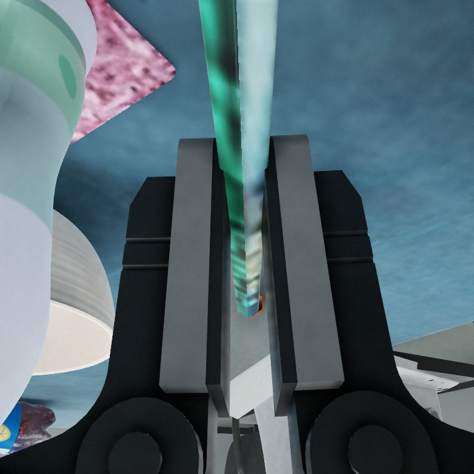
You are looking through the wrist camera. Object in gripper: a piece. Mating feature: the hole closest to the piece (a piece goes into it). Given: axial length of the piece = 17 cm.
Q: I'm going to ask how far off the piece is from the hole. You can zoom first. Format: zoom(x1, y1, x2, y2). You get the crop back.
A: zoom(190, 240, 290, 340)
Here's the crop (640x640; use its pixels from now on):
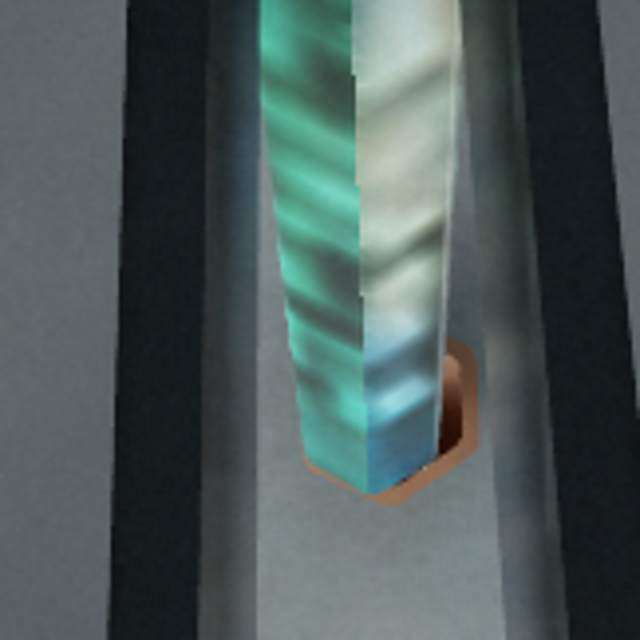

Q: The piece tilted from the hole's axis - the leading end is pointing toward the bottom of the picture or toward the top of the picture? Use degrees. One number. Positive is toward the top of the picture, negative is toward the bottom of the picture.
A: 7

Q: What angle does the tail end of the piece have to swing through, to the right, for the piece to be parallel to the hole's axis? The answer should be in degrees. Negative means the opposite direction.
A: -15

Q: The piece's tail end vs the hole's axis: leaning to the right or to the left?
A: Right

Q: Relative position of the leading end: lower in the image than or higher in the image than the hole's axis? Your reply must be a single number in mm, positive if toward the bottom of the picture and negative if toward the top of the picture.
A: 2.0

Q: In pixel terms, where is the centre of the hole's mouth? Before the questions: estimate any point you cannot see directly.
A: (389, 408)

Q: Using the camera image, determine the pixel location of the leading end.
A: (370, 423)

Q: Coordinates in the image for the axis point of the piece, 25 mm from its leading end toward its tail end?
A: (366, 290)

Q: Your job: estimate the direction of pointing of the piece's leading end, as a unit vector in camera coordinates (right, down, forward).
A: [0.03, 0.37, 0.93]

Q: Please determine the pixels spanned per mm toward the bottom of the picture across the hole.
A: 18.2

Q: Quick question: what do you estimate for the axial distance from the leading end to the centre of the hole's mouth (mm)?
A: 3.4

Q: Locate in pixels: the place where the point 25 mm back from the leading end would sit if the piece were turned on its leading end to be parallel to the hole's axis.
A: (220, 229)

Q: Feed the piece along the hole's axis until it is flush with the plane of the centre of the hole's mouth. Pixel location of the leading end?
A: (387, 445)
